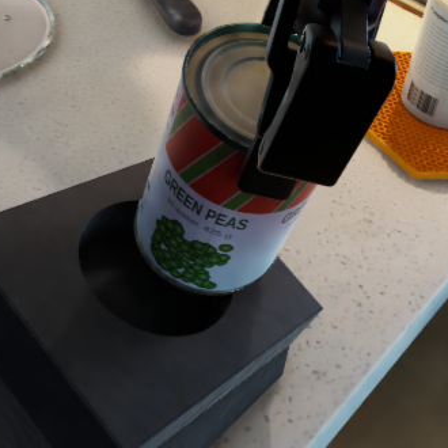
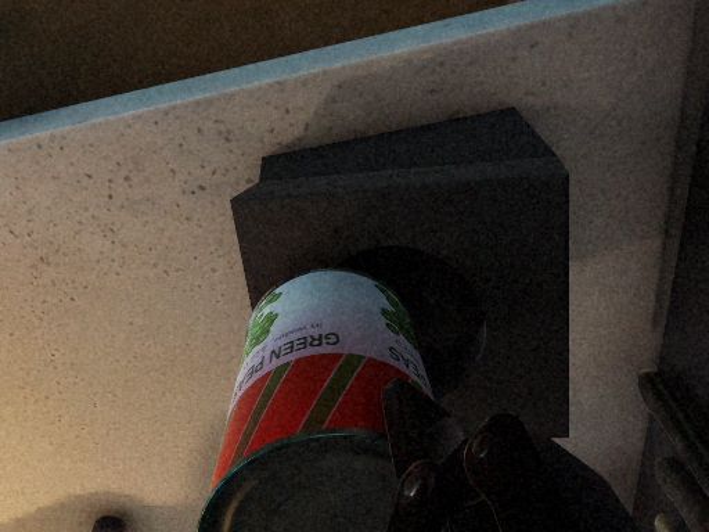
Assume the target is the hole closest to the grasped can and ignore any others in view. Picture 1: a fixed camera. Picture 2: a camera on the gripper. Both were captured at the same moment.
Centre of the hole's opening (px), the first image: (160, 264)
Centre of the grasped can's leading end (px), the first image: (208, 229)
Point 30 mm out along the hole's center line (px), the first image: (186, 227)
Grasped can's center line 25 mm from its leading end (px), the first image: (221, 202)
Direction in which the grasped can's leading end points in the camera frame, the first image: [-0.38, 0.63, 0.68]
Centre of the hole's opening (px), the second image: (395, 329)
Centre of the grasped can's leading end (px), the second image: (330, 344)
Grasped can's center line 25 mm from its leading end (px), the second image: (331, 374)
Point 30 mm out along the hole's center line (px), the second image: (386, 362)
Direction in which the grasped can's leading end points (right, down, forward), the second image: [-0.05, -0.37, 0.93]
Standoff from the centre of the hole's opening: 12.9 mm
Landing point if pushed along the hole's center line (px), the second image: (337, 331)
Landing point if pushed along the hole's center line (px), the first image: (198, 244)
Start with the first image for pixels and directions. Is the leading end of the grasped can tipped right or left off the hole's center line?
Right
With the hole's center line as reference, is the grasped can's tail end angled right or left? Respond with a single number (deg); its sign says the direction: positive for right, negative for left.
-7
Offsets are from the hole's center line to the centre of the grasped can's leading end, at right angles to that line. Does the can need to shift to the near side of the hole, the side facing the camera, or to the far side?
near
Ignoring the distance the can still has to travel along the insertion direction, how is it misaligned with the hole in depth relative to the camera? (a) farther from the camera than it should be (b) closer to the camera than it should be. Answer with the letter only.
a
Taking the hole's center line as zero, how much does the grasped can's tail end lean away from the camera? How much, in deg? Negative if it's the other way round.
-13
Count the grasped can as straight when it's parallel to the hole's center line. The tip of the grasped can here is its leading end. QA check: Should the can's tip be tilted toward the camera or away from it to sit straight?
The tip should be tilted 13° toward the camera.
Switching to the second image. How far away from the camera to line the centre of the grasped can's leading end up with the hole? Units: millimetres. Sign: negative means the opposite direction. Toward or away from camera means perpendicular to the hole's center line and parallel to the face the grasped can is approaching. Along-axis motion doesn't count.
-12.3
